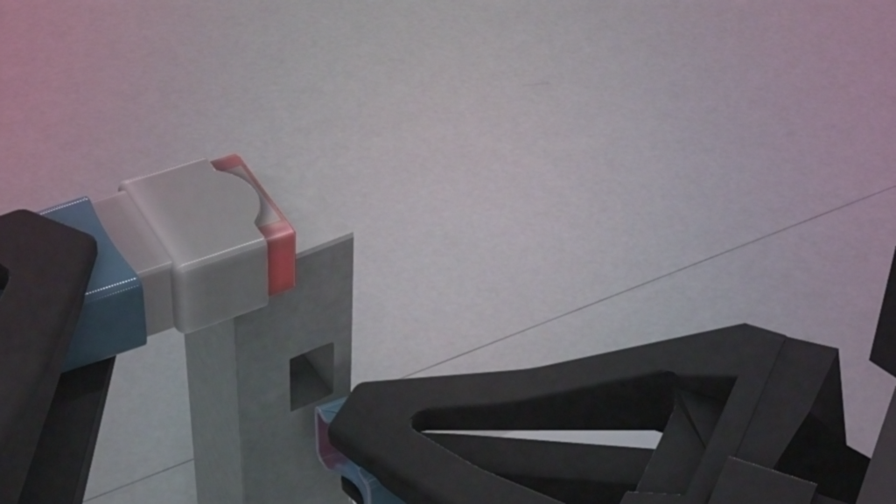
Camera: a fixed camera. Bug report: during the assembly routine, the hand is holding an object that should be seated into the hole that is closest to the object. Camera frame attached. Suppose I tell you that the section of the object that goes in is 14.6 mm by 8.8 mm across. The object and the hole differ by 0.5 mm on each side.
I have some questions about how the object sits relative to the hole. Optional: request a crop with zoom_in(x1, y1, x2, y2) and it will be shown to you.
zoom_in(170, 254, 420, 504)
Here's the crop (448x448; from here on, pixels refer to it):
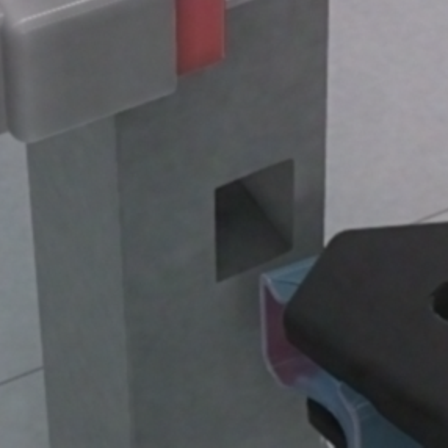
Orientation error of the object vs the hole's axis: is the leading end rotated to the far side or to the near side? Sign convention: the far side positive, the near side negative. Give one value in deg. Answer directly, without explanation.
4
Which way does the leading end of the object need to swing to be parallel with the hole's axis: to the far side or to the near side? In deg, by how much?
4° to the near side
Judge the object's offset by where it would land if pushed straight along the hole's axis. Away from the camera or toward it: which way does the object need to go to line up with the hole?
toward
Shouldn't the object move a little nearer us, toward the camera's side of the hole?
Yes
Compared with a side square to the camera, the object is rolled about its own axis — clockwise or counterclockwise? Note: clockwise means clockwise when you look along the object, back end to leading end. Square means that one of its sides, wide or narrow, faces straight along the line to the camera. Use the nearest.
Clockwise
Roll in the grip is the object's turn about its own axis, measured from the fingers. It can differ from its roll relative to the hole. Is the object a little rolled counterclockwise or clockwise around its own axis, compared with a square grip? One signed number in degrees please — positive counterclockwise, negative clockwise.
-1
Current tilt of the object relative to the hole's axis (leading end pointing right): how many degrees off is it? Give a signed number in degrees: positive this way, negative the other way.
1
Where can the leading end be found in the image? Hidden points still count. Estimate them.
(296, 301)
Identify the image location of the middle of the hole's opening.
(254, 220)
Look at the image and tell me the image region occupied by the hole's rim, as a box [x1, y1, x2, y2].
[214, 155, 294, 283]
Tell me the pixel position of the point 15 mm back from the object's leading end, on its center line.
(361, 393)
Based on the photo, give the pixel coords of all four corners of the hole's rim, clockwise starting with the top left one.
(214, 188), (294, 155), (293, 250), (215, 283)
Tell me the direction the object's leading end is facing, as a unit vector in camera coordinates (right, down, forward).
[-0.49, -0.58, 0.65]
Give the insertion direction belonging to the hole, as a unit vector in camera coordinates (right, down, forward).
[-0.53, -0.61, 0.59]
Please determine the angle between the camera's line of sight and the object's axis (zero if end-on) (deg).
52
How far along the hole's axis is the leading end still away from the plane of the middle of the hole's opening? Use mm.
11 mm
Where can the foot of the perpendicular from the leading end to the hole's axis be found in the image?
(306, 289)
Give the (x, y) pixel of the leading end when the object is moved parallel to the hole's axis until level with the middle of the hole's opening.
(245, 231)
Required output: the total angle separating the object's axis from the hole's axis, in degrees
4
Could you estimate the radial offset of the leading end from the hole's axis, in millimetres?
2
